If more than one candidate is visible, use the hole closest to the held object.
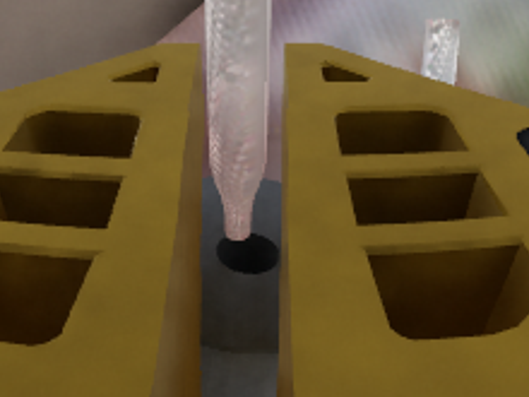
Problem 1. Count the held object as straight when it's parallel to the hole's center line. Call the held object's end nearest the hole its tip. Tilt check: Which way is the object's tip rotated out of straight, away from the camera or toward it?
The tip is rotated 14° away from the camera.
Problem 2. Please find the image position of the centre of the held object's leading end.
(237, 230)
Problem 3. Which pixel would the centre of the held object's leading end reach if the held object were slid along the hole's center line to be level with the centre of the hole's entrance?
(235, 243)
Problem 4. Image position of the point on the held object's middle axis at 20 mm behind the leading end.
(238, 130)
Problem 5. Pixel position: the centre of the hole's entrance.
(247, 252)
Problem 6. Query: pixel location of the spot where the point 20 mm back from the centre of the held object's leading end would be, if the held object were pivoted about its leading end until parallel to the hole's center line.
(257, 107)
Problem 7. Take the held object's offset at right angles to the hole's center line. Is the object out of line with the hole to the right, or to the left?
left
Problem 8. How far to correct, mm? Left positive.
-1.8 mm
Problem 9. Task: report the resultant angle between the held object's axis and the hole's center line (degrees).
15 degrees
